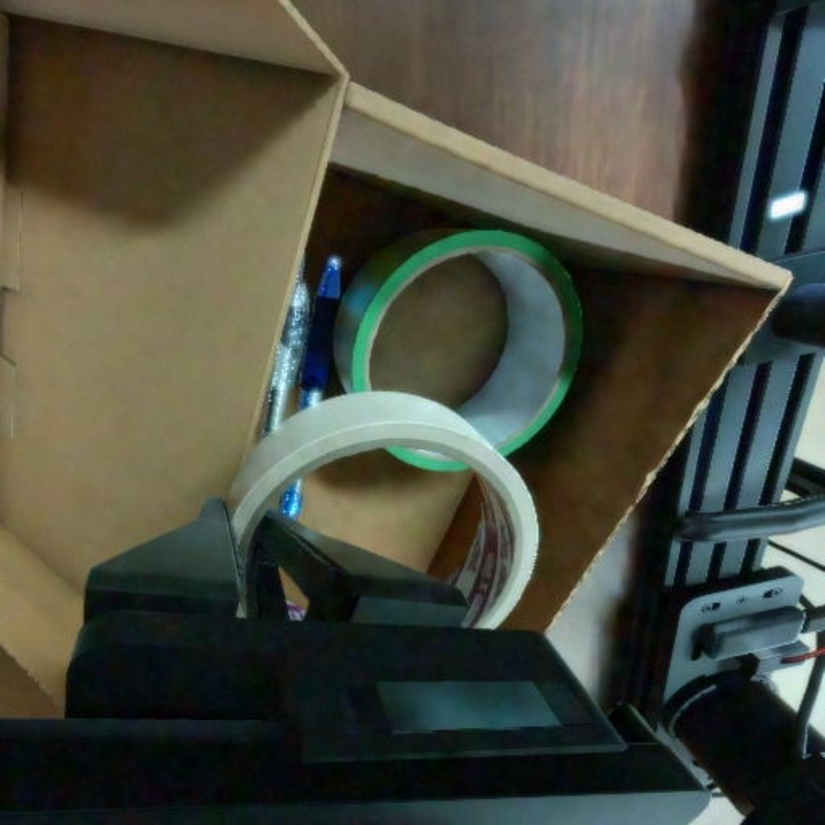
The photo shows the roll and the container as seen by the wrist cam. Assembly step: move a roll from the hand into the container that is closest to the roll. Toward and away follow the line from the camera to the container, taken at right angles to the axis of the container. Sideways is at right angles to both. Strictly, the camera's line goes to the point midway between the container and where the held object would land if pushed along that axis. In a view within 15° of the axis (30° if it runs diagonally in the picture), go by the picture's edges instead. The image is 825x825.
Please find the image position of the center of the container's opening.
(436, 511)
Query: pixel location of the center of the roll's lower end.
(365, 527)
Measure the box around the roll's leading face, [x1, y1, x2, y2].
[224, 391, 501, 631]
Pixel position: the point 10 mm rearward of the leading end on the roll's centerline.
(370, 544)
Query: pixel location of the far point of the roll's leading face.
(415, 617)
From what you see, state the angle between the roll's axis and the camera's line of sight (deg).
34
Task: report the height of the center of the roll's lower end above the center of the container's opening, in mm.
5
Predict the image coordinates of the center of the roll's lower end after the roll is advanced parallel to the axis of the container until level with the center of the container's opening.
(362, 520)
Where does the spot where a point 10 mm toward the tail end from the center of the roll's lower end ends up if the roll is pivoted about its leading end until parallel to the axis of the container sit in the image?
(371, 544)
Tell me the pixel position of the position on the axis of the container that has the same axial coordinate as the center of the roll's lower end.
(440, 518)
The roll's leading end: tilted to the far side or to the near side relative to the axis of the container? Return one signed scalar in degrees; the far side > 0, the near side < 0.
0
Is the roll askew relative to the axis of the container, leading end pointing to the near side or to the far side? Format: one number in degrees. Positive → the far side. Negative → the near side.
0
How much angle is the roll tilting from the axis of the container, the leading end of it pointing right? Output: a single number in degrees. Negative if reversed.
+1
